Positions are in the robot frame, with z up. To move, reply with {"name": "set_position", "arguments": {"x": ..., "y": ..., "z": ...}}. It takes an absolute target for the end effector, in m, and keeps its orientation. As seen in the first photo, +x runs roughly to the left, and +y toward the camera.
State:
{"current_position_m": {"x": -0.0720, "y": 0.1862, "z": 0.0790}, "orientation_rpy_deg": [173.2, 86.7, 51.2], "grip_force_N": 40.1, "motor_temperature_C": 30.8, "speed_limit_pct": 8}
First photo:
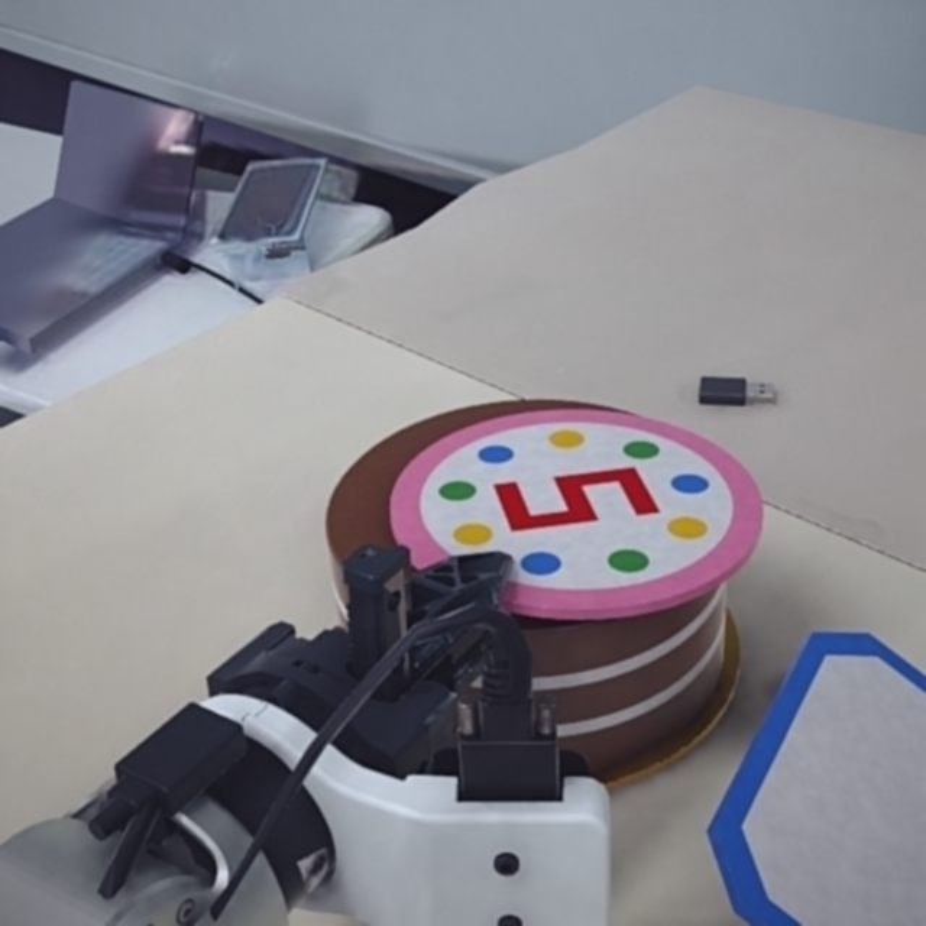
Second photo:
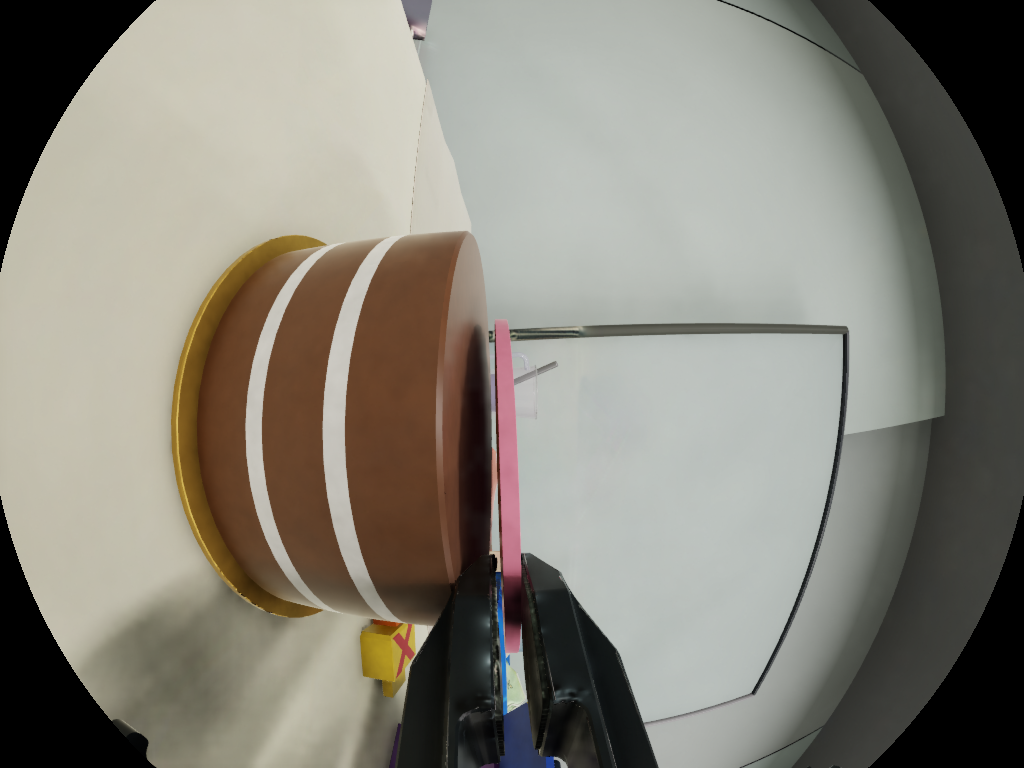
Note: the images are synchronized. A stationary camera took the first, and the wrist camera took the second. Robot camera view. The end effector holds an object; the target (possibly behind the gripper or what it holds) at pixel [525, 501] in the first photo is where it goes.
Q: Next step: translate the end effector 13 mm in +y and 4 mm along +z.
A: {"name": "set_position", "arguments": {"x": -0.0720, "y": 0.1992, "z": 0.0830}}
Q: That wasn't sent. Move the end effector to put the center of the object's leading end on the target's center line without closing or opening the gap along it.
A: {"name": "set_position", "arguments": {"x": -0.0554, "y": 0.1717, "z": 0.0790}}
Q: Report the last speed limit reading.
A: 8%
